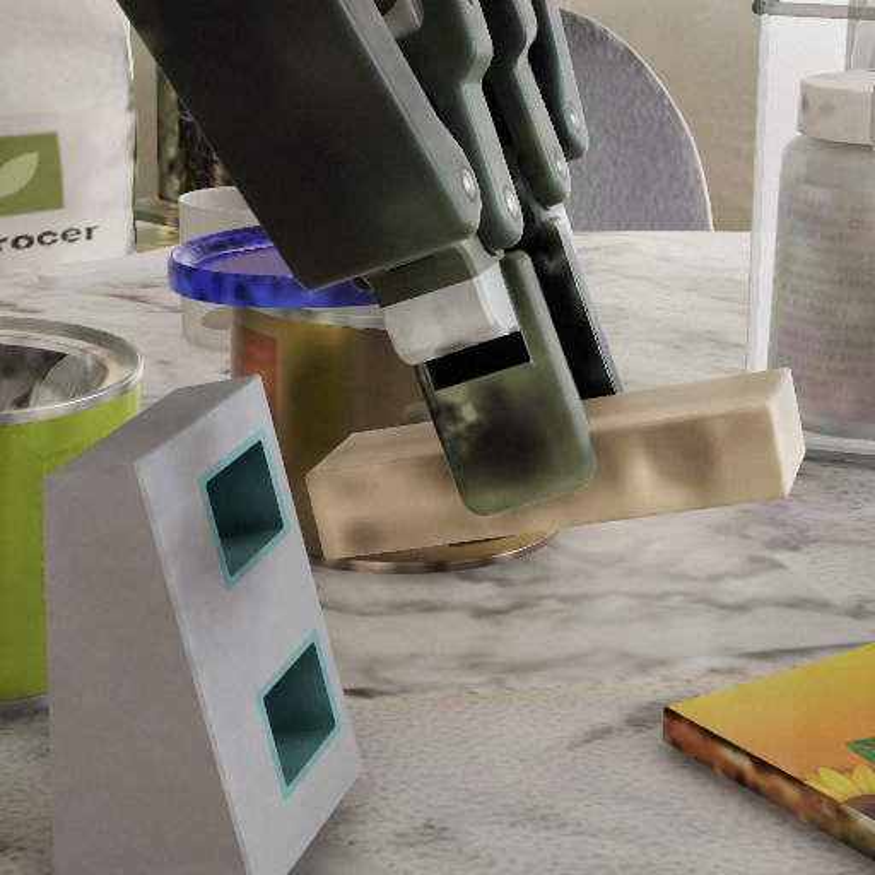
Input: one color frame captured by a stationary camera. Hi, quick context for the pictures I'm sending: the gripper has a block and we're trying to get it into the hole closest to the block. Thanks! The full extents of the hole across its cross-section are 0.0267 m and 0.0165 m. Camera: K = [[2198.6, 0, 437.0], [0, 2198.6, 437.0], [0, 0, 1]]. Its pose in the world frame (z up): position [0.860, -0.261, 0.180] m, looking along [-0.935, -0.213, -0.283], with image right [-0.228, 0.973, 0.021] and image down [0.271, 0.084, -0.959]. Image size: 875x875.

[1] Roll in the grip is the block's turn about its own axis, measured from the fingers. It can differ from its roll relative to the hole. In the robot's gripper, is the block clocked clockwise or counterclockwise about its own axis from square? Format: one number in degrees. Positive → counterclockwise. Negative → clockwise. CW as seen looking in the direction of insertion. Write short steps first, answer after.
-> Across its leading end, its midline runs from x=327, y=452 to x=347, y=537
Square in the fingers, that would run from x=327, y=452 to x=347, y=537
So it's rolled about 0°
Answer: 0
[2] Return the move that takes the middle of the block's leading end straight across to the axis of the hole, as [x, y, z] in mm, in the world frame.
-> [-3.0, 0.2, -0.1]
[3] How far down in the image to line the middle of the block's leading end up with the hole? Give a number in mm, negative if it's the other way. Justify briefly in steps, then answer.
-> Leading end at x=337, y=495, hole at x=246, y=506
Gap along the axis ≈ 17.8 mm
Pushed straight in, it lands at x=239, y=511
Its miss has a component of 3.5 px down in the image
Scale that way ≈ 5.94 px/mm
Offset = 3.5 / 5.94 = 0.6 mm
Answer: -0.6
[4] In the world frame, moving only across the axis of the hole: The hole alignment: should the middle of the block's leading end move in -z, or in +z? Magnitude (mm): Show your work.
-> Move down in the image ≈ -0.6 mm, along [0.25, 0.24, -0.94]
Move away from the camera ≈ 3.0 mm, along [-0.97, 0.10, -0.23]
z: -0.6 × -0.94 + 3.0 × -0.23 = -0.1 mm
Answer: -z, 0.1 mm
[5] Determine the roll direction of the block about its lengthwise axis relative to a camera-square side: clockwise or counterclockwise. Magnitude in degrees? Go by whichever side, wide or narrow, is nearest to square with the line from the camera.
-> counterclockwise, 14°
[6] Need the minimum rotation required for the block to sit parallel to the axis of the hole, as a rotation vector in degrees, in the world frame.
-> [1, 0, 0]
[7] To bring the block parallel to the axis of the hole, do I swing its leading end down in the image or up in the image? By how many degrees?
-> down, 1°
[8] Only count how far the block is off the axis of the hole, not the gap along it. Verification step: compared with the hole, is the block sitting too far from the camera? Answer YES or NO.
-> NO
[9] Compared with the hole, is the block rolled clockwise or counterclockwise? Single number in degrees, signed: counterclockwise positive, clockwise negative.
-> 0
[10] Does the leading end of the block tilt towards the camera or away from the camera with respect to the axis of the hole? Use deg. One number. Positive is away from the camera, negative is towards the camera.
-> 0
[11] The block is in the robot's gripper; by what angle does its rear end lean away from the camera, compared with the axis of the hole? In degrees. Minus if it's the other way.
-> 0
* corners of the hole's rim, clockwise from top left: x=204, y=483, x=260, y=438, x=284, y=527, x=230, y=578
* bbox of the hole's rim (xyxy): [204, 438, 284, 578]
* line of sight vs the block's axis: 69°
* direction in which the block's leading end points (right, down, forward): [-0.94, 0.14, 0.31]
